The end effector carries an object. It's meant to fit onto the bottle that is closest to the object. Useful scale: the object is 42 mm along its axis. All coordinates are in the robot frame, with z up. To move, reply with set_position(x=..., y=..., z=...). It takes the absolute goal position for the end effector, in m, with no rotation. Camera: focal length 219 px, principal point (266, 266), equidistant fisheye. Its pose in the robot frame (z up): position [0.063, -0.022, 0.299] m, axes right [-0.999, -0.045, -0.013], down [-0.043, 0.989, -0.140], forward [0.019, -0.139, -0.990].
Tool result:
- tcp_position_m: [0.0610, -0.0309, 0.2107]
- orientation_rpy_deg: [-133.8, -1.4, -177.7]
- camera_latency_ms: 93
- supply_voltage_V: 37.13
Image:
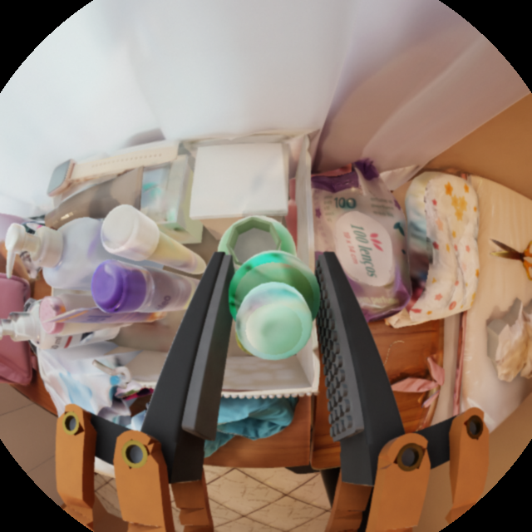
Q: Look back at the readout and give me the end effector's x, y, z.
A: [0.0610, -0.0309, 0.2107]
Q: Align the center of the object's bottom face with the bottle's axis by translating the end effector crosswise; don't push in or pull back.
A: set_position(x=0.0719, y=-0.0545, z=0.2107)
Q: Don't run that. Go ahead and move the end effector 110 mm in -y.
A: set_position(x=0.0610, y=-0.1409, z=0.2107)
